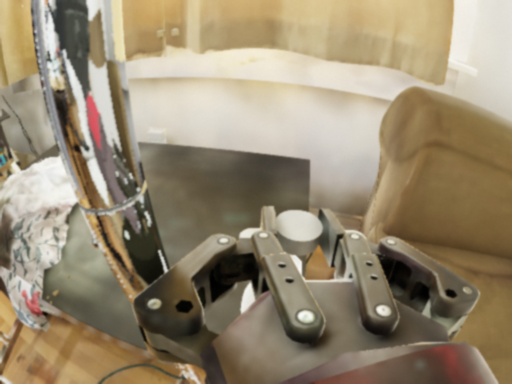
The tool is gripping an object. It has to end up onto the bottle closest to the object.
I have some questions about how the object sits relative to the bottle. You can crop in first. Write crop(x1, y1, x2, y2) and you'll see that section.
crop(210, 200, 310, 300)
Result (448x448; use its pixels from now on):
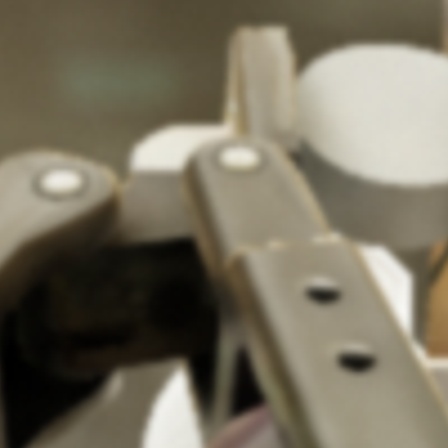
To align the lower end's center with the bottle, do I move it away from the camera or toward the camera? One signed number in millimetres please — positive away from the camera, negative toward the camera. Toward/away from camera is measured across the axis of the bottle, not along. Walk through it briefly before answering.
Lower end at [386, 174], bottle at [335, 290]
Gap along the axis ≈ 20.3 mm
Pushed straight on, it lands at [367, 263]
Its miss has a component of 32.2 px away from the camera
Scale that way ≈ 5.05 px/mm
Offset = 32.2 / 5.05 = 6.4 mm
Answer: -6.4
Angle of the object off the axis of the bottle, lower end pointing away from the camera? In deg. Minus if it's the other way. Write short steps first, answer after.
If it were straight, the object would be seen about 44° from end-on
It's seen about 48° from end-on
Its upper end leans 48 - 44 = 4° away from the camera, so its lower end points toward the camera
Answer: -4
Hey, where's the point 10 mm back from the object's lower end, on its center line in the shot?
[396, 120]
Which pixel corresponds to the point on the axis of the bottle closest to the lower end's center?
[351, 201]
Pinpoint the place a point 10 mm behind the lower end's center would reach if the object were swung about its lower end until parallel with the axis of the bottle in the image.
[396, 123]
